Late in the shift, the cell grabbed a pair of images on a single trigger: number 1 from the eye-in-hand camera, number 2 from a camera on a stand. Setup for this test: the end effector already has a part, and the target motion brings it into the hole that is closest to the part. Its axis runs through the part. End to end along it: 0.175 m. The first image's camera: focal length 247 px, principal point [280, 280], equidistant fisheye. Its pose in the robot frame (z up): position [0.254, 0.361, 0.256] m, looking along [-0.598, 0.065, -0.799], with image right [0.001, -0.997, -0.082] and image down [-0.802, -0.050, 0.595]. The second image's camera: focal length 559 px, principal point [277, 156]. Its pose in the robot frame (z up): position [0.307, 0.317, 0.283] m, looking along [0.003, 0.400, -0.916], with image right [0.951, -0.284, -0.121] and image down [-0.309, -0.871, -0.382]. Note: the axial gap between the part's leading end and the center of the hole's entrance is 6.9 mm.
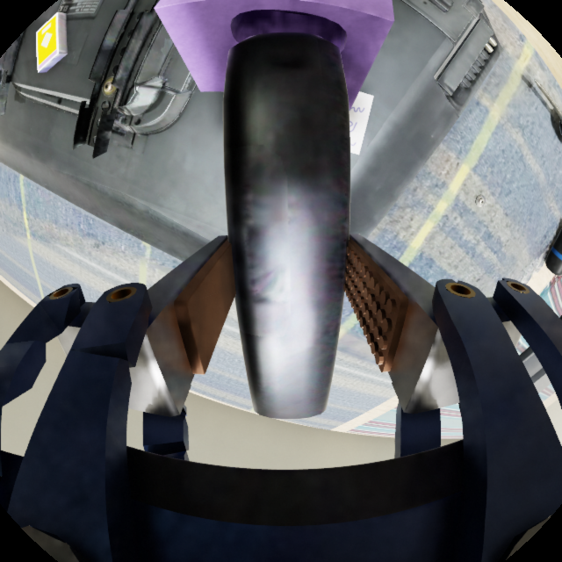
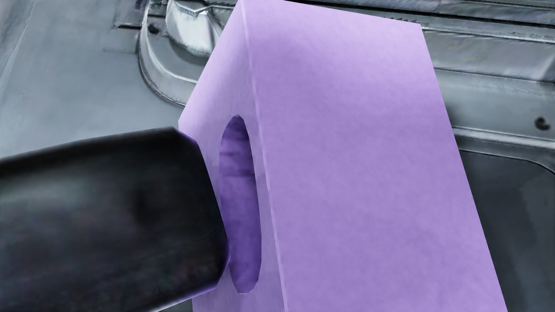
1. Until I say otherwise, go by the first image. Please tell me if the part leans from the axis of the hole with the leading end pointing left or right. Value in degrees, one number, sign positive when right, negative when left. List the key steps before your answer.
Leading end at [284, 43]
50 mm back along its center line: [287, 159]
If it were straight, that would be at [256, 147]
The difference has a component of 34.5 px right
At about 2.96 px/mm, that's 34.5 / 2.96 = 11.7 mm
Its back end leans asin(11.7 / 50) = 14° that way, so its leading end points left
=> -14

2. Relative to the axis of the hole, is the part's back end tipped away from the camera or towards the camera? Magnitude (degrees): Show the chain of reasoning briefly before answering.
If it were straight, the part would be seen about 43° from end-on
It's seen about 57° from end-on
Its back end leans 57 - 43 = 14° away from the camera, so its leading end points towards the camera
=> Away, 14 deg

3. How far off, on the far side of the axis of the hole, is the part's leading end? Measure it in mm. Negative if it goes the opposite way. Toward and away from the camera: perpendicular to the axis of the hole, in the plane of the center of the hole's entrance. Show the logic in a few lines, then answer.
The first image: leading end at [284, 43], hole at [287, 33]
The second image: leading end at [211, 200], hole at [238, 201]
Let g be the gap along the axis, d the offset away from the first image's camera, and s the offset to the right in the first image
s ≈ -0.3 mm
In the first image it looks 4.7 mm out along the axis: 0.65 g + 0.76 d = 4.7
In the second image it looks 6.6 mm out along the axis: 0.94 g + 0.34 d - 0.06 s = 6.6
Solving: g = 6.9 mm, d = 0.3 mm
=> +0.3
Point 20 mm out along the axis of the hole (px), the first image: [278, 64]
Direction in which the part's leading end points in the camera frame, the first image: [-0.02, -0.93, -0.37]
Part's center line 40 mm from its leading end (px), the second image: [46, 245]
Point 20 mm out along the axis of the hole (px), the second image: [160, 200]
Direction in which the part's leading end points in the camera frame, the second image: [0.94, -0.24, 0.25]
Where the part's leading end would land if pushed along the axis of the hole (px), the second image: [237, 200]
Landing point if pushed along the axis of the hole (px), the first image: [287, 33]

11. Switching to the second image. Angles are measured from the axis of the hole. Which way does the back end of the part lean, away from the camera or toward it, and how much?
Away from the camera, 10 degrees.

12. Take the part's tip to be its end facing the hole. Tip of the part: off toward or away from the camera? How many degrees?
Toward, 10°
